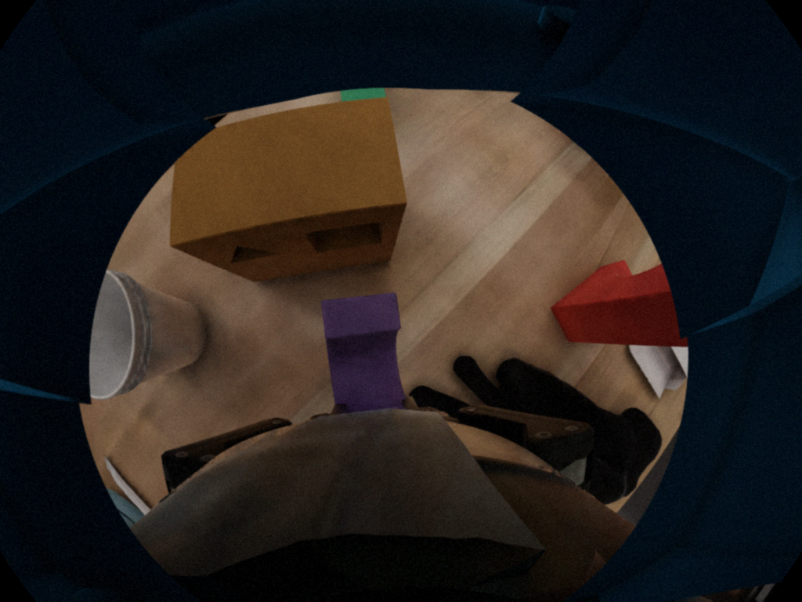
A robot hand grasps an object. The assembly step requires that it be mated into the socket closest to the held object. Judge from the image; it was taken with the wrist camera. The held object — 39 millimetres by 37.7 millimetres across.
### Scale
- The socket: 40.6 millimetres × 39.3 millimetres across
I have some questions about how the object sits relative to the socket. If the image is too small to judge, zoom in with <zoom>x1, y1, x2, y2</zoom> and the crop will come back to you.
<zoom>200, 210, 460, 470</zoom>
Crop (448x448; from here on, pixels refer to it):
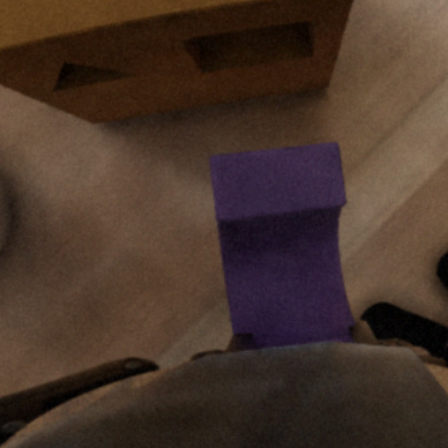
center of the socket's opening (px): (253,49)
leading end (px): (268,155)
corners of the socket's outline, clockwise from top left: (179,40), (317,20), (312,57), (202,73)
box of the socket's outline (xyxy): [179, 20, 317, 73]
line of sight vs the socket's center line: 73.7 degrees
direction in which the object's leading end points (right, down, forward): [-0.13, -0.99, 0.08]
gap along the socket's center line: 33.4 mm
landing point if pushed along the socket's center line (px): (255,53)

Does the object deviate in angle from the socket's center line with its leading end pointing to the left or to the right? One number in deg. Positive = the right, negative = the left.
1.2

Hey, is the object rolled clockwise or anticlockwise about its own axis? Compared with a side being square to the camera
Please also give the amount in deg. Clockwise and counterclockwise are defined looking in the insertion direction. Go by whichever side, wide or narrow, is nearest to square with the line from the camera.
5.8 degrees clockwise

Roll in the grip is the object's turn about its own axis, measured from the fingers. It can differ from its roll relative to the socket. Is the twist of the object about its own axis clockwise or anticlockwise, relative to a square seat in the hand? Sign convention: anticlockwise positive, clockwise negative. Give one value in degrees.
-8.2

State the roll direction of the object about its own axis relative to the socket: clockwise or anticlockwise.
clockwise

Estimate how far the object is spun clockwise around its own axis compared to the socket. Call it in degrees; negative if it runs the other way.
8.0

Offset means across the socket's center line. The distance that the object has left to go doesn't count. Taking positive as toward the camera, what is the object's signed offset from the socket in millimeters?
-5.9 mm

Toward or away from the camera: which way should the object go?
Toward the camera

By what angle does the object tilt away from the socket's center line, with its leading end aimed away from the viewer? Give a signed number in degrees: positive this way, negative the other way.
0.2
